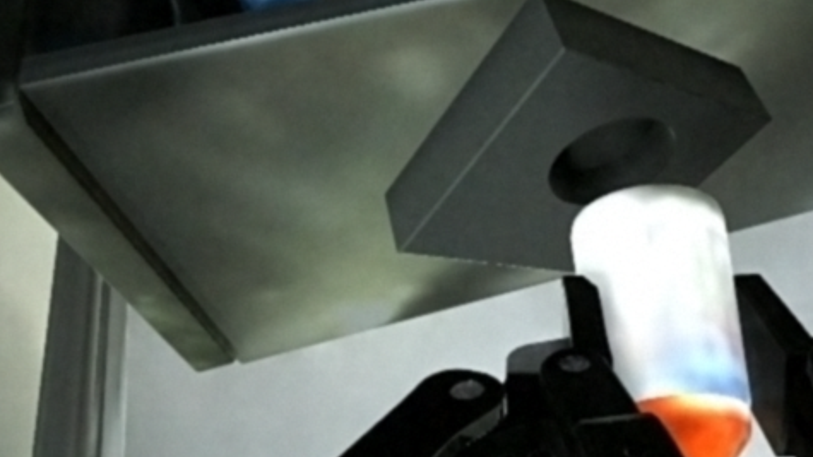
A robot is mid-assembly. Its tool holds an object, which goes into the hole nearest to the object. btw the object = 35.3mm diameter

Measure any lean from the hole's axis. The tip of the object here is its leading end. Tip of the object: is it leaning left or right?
Right.
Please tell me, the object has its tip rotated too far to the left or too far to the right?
Too far to the right.
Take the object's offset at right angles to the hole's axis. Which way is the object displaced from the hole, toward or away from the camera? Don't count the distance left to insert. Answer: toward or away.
toward
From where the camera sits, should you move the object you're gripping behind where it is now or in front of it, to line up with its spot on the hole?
Behind
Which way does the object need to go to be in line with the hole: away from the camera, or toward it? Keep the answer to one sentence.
It needs to go away from the camera.
